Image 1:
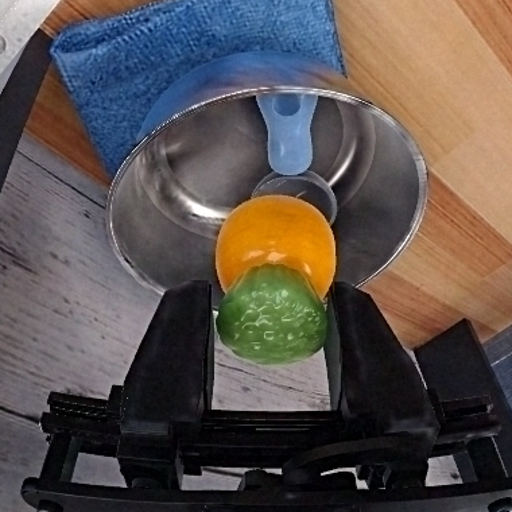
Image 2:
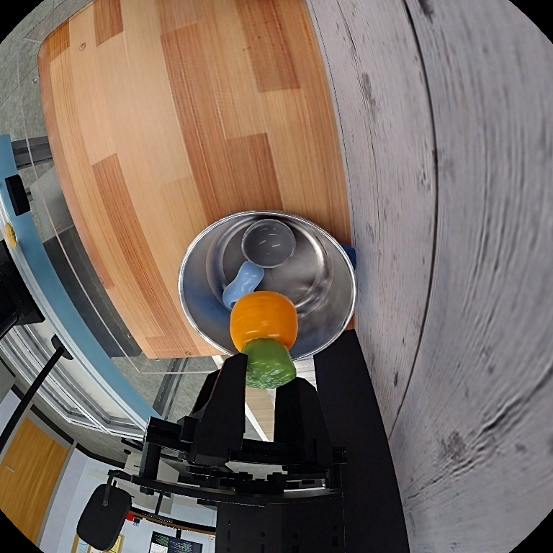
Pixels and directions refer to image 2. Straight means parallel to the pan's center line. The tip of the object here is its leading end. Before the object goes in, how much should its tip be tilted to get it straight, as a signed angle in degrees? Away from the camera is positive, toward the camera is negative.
+13°

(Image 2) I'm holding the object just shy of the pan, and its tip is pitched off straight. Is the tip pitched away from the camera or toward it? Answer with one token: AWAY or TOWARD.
TOWARD

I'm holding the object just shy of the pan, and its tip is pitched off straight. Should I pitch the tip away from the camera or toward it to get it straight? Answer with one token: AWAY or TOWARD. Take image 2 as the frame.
AWAY

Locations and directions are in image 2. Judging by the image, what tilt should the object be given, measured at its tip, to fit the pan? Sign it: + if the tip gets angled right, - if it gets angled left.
4°

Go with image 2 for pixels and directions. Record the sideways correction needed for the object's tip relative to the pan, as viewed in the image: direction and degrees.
Right, 4°

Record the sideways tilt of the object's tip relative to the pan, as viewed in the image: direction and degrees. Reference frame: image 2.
Left, 4°
